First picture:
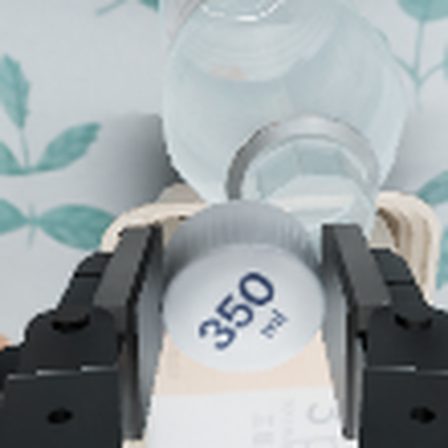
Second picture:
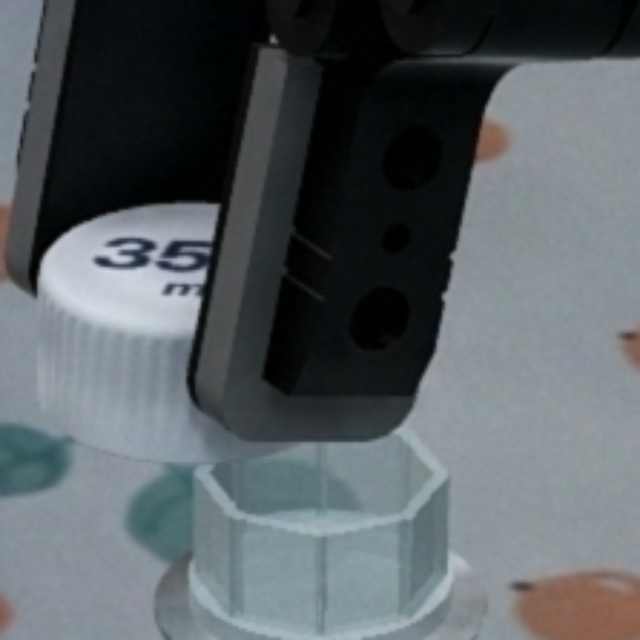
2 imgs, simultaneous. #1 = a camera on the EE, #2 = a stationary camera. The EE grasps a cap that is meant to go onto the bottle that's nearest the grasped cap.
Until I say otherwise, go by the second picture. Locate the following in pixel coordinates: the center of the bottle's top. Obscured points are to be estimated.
(321, 473)
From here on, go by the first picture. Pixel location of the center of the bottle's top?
(314, 226)
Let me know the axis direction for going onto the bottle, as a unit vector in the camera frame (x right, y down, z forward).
[-0.07, -0.50, 0.87]
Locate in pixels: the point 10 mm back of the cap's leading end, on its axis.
(242, 297)
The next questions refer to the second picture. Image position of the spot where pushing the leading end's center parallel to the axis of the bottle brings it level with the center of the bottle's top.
(191, 424)
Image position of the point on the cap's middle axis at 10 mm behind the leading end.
(191, 304)
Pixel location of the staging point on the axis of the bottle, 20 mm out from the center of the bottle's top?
(322, 290)
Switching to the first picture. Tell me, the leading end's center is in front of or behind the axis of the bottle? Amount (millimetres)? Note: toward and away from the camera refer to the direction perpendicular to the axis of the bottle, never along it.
Behind, 3 mm
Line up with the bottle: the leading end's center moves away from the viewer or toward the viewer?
Toward
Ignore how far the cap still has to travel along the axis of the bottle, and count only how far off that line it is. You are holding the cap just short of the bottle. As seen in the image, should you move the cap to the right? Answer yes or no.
Yes
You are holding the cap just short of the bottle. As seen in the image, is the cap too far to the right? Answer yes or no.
No
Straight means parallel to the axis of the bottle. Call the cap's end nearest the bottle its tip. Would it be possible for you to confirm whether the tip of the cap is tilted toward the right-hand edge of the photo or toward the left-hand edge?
It is tilted toward the right-hand edge.
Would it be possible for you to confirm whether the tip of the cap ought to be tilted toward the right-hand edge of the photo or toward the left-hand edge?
It ought to be tilted toward the left-hand edge.
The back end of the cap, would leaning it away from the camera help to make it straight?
Yes
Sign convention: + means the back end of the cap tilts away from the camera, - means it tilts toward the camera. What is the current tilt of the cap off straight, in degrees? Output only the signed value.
-2
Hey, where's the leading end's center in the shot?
(240, 264)
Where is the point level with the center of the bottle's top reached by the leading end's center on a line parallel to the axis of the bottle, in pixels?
(238, 254)
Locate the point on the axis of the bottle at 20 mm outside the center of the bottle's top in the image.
(333, 293)
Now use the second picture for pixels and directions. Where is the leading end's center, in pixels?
(191, 396)
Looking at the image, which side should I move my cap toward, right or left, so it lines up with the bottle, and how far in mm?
Right, 13 mm
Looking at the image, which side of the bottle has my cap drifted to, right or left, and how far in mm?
Left, 13 mm
